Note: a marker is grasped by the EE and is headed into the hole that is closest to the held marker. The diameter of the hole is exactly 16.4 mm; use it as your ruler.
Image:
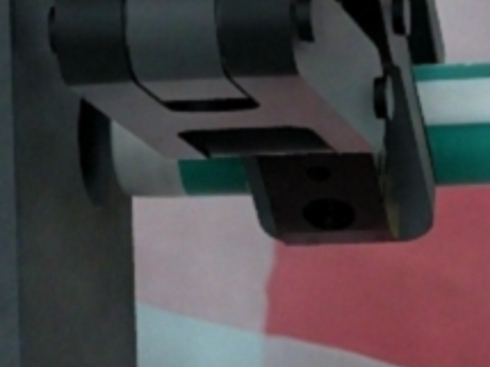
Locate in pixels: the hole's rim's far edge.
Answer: (111, 143)
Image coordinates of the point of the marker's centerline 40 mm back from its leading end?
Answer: (428, 126)
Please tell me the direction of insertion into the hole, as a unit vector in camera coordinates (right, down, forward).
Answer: [-0.95, 0.07, 0.30]
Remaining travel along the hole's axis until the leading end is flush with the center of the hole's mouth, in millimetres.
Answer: 2.2 mm
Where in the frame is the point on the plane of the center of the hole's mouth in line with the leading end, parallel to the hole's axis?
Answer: (104, 142)
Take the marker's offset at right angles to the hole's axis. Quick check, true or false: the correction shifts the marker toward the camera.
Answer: True
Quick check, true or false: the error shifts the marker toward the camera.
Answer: False
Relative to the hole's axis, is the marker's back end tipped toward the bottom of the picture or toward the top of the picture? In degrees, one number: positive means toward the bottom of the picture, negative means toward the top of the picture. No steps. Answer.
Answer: 1
